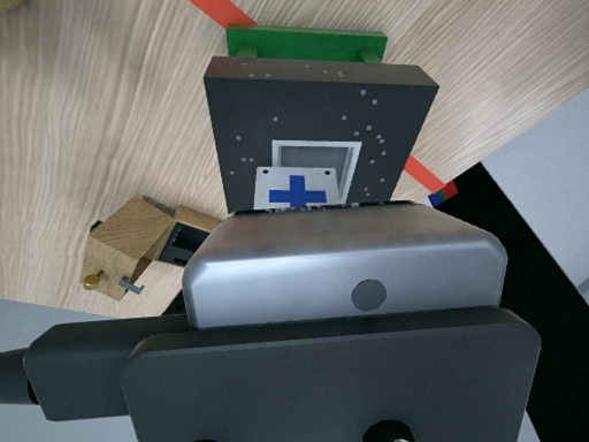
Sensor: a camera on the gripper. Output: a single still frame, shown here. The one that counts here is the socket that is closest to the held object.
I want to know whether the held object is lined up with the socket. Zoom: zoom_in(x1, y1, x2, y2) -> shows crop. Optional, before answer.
zoom_in(220, 80, 420, 280)
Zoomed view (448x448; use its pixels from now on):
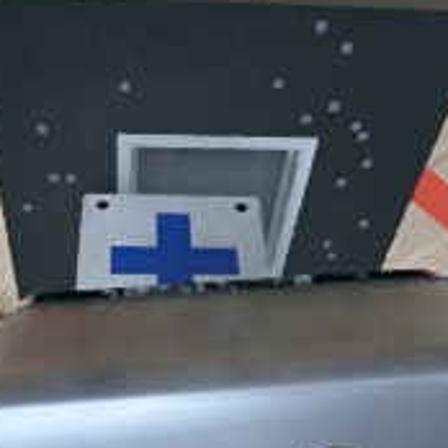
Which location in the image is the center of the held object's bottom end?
(167, 249)
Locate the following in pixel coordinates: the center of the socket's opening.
(208, 217)
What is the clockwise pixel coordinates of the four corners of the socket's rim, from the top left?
(131, 147), (301, 150), (270, 274), (129, 273)
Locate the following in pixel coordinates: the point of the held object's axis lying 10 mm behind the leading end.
(168, 275)
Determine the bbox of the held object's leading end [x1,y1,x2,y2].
[83, 189, 259, 296]
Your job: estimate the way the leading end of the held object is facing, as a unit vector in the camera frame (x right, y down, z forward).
[-0.02, -0.83, 0.56]
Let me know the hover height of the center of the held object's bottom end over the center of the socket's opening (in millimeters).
14
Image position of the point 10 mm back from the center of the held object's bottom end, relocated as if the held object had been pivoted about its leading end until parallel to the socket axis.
(169, 272)
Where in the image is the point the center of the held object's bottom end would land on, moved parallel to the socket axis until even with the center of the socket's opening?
(165, 219)
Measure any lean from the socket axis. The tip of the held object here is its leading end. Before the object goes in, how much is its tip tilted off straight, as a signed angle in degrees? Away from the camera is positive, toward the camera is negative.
-8°
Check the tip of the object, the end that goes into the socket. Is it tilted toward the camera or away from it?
Toward the camera
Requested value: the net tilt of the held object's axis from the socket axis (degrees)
8
